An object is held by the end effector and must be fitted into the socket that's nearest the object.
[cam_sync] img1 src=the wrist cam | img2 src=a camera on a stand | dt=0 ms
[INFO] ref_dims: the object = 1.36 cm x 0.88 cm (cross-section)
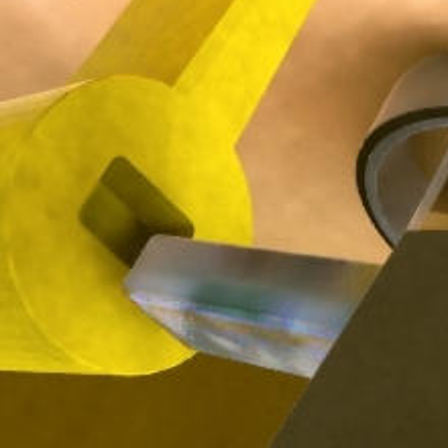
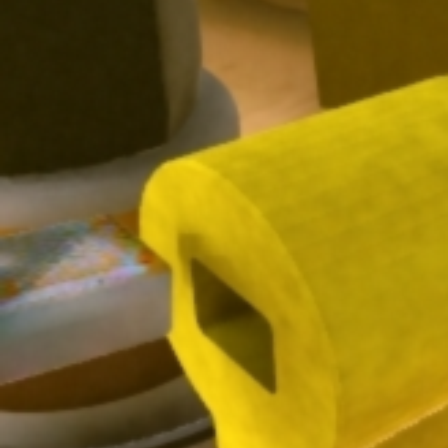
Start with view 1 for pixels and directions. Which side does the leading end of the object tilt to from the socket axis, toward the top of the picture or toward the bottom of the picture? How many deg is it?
Up, 7 deg
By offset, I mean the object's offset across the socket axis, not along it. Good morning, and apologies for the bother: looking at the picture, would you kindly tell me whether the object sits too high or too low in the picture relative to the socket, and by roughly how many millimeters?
Too low, by 8.6 mm
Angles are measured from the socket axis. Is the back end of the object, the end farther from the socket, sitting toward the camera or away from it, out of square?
Toward the camera
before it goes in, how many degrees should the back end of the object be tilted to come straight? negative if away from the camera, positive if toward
-2°
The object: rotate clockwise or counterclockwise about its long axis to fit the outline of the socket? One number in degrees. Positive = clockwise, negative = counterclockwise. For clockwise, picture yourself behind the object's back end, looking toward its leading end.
4
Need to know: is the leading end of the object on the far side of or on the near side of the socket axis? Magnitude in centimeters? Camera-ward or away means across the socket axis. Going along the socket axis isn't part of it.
Far side, 0.04 cm
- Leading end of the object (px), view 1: [170, 291]
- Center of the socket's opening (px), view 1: [138, 222]
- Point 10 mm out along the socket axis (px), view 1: [185, 217]
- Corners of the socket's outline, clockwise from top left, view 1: [118, 150], [198, 227], [157, 294], [73, 217]
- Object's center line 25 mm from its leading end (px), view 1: [299, 315]
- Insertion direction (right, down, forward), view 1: [-0.62, 0.13, 0.77]
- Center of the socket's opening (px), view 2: [232, 325]
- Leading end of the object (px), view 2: [145, 272]
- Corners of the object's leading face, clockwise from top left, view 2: [113, 208], [177, 263], [178, 338], [115, 280]
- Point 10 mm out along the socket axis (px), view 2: [136, 366]
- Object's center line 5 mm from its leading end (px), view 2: [92, 285]
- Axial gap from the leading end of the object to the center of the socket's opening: 0.54 cm
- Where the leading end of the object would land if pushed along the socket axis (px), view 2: [197, 252]
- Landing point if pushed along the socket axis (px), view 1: [144, 292]
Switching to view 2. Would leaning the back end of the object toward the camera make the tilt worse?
Yes
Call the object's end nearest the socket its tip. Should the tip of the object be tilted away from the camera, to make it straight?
No
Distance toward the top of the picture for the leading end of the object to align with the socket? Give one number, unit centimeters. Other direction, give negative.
-0.86
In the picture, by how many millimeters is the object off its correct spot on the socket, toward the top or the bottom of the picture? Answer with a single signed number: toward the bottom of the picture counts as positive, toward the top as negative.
-8.6 mm
